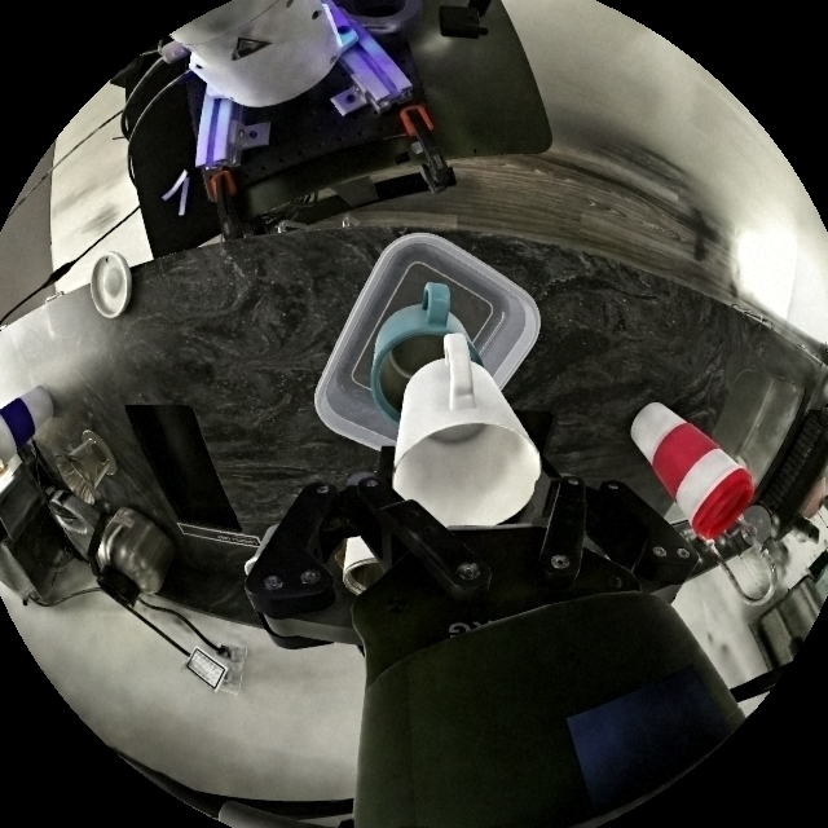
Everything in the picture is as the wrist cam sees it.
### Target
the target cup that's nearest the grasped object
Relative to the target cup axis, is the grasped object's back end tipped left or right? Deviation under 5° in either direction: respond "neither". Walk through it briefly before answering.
Leading end at (451, 401)
50 mm back along its center line: (460, 445)
If it were straight, that would be at (463, 444)
The difference has a component of 2.8 px left
At about 1.81 px/mm, that's 2.8 / 1.81 = 1.5 mm
Its back end leans asin(1.5 / 50) = 2° that way, so its leading end points right
So: neither
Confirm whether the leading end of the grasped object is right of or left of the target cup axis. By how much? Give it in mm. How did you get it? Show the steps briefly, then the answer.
Leading end at (451, 401), target cup at (428, 384)
Gap along the axis ≈ 10.3 mm
Pushed straight in, it lands at (449, 394)
Its miss has a component of 17.5 px right
Scale that way ≈ 1.41 px/mm
Offset = 17.5 / 1.41 = 12.4 mm
So: right, 12.4 mm
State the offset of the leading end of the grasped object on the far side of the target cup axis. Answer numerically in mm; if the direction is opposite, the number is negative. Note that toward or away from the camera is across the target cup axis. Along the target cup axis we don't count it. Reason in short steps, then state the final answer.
Leading end at (451, 401), target cup at (428, 384)
Gap along the axis ≈ 10.3 mm
Pushed straight in, it lands at (449, 394)
Its miss has a component of 15.0 px away from the camera
Scale that way ≈ 1.26 px/mm
Offset = 15.0 / 1.26 = 11.9 mm
So: +11.9
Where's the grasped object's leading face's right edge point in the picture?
(496, 392)
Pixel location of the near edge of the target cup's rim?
(415, 334)
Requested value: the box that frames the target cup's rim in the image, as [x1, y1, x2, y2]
[375, 332, 480, 428]
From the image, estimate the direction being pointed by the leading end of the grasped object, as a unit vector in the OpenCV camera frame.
[0.00, -0.51, 0.86]
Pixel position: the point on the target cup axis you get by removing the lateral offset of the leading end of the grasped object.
(429, 390)
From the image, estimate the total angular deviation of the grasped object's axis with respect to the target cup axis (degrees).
2°
